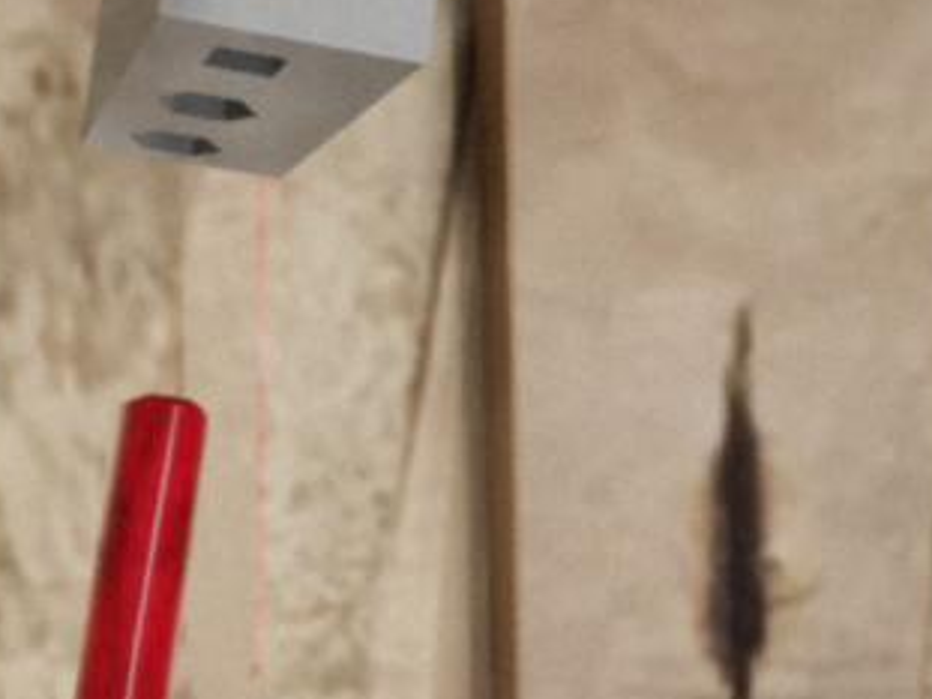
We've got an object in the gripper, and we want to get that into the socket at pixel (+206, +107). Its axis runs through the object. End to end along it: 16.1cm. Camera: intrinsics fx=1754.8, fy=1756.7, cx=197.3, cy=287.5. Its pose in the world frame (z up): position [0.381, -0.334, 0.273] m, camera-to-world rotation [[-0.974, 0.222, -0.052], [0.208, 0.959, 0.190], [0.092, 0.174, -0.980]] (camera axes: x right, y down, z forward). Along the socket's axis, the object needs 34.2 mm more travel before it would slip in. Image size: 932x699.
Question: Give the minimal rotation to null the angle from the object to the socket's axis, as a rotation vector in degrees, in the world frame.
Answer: [-5, 2, 1]

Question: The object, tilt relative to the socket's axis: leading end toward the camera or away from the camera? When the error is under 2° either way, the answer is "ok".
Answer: Away

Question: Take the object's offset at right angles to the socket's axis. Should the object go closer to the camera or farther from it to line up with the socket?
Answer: Farther

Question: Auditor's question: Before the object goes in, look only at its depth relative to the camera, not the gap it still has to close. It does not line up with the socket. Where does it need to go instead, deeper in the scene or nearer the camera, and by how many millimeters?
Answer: Deeper in the scene, 9.5 mm

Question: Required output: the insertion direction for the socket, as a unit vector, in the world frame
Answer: [-0.36, -0.88, -0.30]

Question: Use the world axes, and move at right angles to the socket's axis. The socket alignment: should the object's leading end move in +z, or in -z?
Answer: -z

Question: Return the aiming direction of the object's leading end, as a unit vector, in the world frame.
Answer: [-0.36, -0.85, -0.39]

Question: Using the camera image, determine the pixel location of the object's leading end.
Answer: (165, 401)

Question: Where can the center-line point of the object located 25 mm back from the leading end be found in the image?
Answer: (129, 643)

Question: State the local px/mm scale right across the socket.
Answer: 8.9

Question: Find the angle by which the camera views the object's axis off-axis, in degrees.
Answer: 80°

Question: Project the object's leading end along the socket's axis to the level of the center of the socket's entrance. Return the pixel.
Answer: (208, 85)
